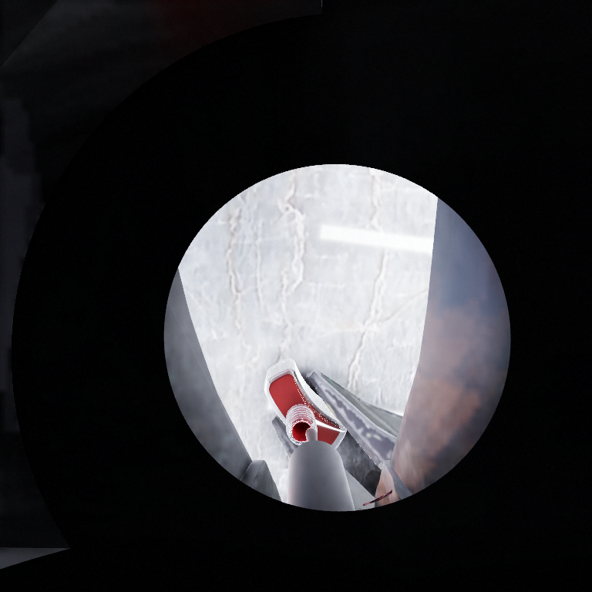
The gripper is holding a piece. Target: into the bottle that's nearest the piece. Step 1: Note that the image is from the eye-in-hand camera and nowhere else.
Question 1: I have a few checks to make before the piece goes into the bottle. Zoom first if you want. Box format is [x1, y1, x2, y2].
[240, 380, 370, 510]
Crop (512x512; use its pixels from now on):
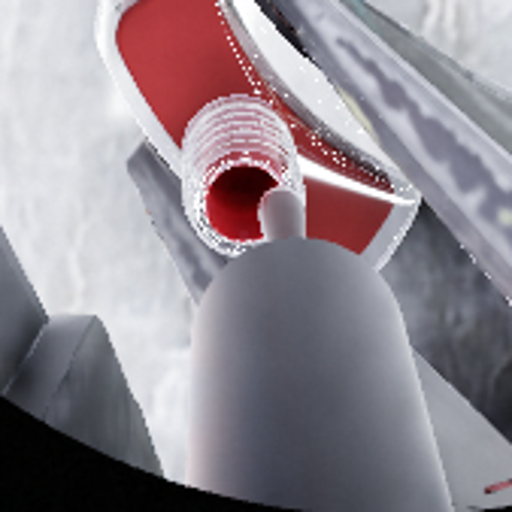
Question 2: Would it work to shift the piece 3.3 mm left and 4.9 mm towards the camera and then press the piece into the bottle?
No. That move goes the wrong way. Move the piece 3.3 mm left and 4.9 mm away from the camera. Then slide it straight in.
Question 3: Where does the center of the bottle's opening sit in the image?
(244, 203)
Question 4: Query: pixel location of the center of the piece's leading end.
(280, 205)
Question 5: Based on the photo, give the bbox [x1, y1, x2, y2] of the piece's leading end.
[258, 183, 302, 227]
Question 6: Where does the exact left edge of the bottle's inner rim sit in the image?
(206, 205)
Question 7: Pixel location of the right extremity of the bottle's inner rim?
(282, 200)
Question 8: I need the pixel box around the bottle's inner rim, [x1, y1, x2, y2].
[206, 165, 282, 240]
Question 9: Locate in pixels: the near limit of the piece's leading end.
(279, 183)
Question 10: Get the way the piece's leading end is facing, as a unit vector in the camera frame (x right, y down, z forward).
[0.00, -0.02, 1.00]
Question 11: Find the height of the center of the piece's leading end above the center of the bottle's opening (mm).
12.6
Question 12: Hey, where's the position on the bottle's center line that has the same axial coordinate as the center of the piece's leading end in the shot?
(246, 262)
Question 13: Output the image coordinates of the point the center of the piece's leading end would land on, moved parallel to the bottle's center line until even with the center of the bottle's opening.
(275, 150)
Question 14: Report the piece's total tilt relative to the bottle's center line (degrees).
2
